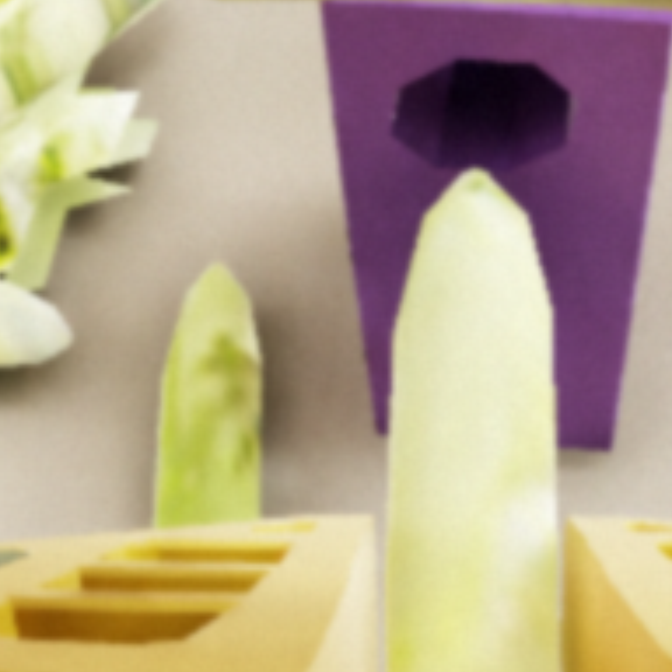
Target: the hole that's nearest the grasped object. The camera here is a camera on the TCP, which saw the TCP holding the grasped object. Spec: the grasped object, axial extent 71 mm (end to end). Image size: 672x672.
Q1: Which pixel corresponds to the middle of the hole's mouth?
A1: (482, 117)

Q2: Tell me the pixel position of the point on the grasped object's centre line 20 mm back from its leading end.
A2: (470, 387)

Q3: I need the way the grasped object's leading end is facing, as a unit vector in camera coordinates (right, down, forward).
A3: [-0.03, -0.95, 0.30]

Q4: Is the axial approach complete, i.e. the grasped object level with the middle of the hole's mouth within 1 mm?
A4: No

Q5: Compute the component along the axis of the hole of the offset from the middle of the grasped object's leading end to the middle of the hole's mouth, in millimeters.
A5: 7.1

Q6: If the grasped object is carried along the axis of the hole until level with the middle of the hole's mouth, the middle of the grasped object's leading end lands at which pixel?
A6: (482, 117)

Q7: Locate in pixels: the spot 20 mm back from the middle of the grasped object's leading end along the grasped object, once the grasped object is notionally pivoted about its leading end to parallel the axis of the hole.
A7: (449, 359)

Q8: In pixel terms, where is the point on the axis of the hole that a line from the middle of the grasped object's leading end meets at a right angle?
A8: (474, 174)

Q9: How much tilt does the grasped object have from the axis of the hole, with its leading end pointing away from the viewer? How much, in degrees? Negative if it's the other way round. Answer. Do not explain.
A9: -14

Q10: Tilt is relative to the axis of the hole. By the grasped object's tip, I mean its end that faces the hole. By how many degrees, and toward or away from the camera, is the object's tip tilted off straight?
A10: 14 degrees, toward the camera.

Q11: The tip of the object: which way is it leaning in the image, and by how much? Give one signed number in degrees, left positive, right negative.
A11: 6°

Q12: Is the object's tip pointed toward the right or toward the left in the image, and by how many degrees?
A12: Toward the left, 6°

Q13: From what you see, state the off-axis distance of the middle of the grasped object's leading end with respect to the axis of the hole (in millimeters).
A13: 0.1

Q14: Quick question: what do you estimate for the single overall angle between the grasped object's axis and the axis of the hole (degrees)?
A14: 15
